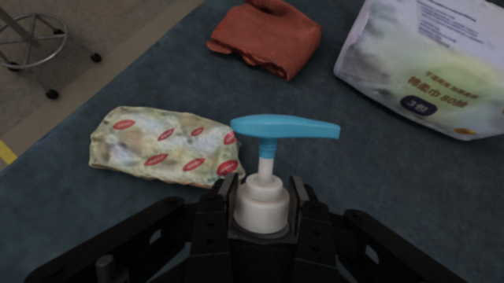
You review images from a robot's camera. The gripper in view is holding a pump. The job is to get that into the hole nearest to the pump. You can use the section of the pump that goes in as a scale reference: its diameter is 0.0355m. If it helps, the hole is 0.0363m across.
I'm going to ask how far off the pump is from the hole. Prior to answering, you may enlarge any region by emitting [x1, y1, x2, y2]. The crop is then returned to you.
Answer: [120, 63, 340, 283]
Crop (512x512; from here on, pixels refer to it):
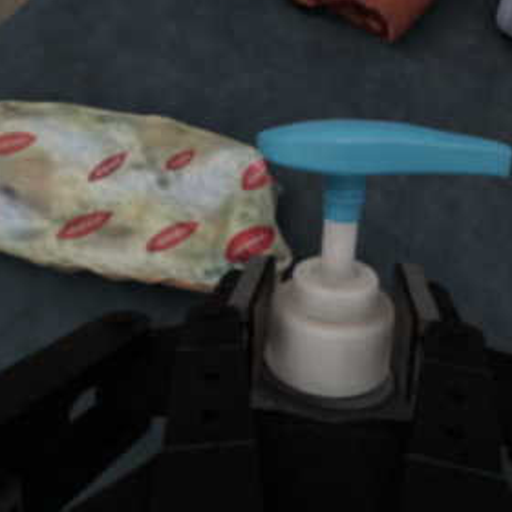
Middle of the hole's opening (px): (322, 361)
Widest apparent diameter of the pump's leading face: 123 px
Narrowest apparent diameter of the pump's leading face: 71 px
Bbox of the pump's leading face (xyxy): [267, 324, 388, 397]
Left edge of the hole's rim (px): (265, 346)
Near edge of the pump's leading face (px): (319, 396)
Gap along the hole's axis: 5.3 mm
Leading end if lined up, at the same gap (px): (326, 345)
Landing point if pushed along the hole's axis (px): (323, 373)
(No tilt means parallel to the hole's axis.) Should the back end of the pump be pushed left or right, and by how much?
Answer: Right, 6.7°
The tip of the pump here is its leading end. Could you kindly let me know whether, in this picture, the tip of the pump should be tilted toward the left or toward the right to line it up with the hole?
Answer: The tip should be tilted toward the left.
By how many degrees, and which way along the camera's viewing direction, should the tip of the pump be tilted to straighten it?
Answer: 4.8° toward the camera
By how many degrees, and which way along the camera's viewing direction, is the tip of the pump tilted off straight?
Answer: 4.8° away from the camera
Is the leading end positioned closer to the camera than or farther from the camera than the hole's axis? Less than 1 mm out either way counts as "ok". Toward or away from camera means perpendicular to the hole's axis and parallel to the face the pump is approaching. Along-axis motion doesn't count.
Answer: Closer
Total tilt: 8.2°
